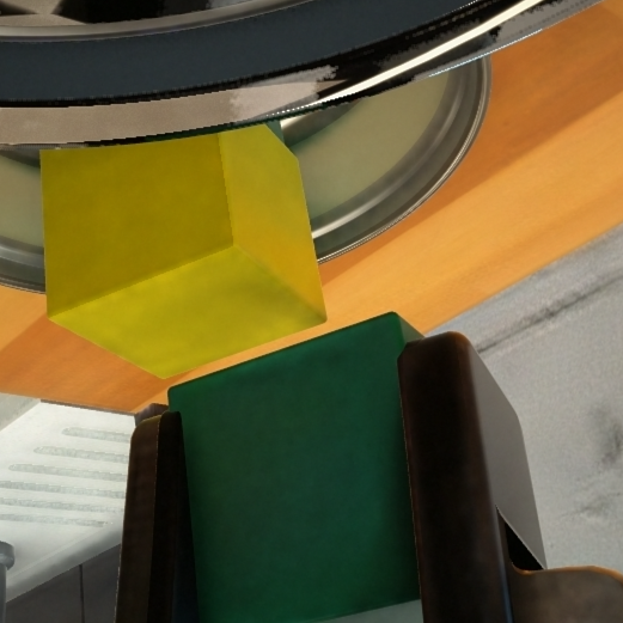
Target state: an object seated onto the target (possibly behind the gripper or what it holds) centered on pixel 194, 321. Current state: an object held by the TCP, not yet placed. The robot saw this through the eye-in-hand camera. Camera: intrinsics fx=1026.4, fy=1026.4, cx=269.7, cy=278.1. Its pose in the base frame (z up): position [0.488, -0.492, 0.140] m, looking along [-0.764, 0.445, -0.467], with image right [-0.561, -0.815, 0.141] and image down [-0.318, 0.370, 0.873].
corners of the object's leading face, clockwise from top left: (163, 386), (394, 307), (479, 378), (279, 439)

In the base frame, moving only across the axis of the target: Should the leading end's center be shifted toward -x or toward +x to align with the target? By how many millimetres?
-x, 2 mm
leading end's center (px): (329, 382)

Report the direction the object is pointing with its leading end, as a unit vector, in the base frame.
[0.02, -0.01, -1.00]

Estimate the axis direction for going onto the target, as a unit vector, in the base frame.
[0.00, 0.00, -1.00]
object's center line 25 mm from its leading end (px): (367, 591)

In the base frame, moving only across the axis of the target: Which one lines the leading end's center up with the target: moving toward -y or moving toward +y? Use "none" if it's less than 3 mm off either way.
+y

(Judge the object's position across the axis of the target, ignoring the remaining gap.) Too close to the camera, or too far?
Too close.

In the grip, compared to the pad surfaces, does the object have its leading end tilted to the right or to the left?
left

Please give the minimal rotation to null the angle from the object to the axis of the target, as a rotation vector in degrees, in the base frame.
[1, 1, 0]

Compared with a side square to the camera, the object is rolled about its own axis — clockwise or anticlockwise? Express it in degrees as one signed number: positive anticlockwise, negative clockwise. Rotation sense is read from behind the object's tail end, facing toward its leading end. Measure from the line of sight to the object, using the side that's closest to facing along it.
22

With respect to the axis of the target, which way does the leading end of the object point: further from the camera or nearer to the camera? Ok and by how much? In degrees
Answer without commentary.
nearer, 1°

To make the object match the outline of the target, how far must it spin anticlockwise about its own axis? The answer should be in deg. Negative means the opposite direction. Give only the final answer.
-1
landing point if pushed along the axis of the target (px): (307, 263)

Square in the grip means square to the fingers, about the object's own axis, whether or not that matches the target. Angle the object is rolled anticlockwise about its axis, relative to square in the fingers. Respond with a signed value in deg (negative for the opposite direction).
1

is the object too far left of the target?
no

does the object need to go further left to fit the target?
yes
